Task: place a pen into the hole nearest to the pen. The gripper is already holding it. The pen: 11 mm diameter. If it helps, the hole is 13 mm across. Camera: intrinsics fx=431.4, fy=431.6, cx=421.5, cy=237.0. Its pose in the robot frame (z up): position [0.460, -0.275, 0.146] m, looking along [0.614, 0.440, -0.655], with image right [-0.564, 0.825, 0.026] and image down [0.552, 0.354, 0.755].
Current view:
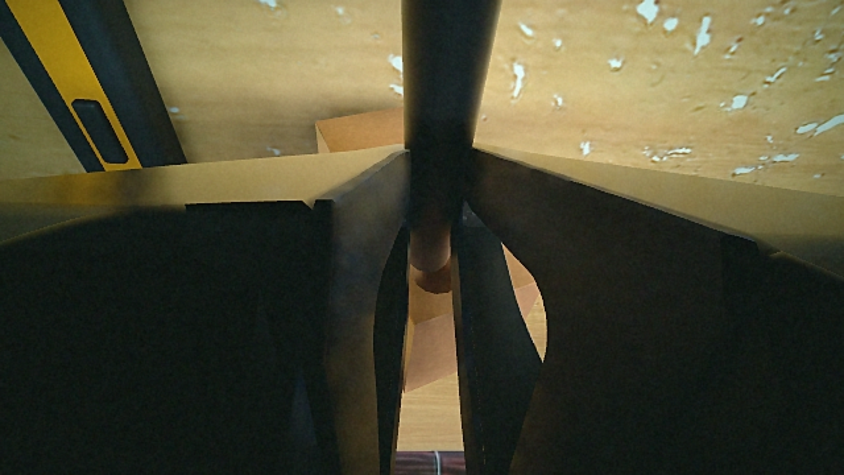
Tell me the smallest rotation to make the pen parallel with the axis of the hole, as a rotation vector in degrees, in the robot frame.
[7, -13, -4]
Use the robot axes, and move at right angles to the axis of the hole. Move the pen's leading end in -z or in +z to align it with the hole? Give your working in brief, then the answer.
Move right ≈ 3.1 mm, along [-0.48, 0.86, 0.18]
Move away from the camera ≈ -1.5 mm, along [-0.09, 0.16, -0.98]
z: 3.1 × 0.18 + -1.5 × -0.98 = 2.0 mm
So: +z
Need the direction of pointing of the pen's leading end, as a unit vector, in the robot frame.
[0.81, 0.53, -0.26]
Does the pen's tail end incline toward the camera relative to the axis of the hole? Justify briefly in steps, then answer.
If it were straight, the pen would be seen about 39° from end-on
It's seen about 24° from end-on
Its tail end leans 39 - 24 = 15° toward the camera, so its leading end points away from the camera
So: yes
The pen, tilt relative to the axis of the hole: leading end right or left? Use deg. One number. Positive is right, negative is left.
1
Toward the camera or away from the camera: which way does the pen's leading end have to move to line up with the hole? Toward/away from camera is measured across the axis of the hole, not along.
toward
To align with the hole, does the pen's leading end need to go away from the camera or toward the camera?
toward
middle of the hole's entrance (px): (436, 273)
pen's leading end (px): (427, 253)
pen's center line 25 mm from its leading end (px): (432, 203)
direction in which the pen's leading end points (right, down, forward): [-0.02, 0.43, 0.90]
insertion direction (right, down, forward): [-0.09, 0.65, 0.75]
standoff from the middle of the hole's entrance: 5.4 mm
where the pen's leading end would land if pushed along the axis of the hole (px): (425, 266)
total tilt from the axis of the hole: 16°
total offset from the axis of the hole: 3.4 mm
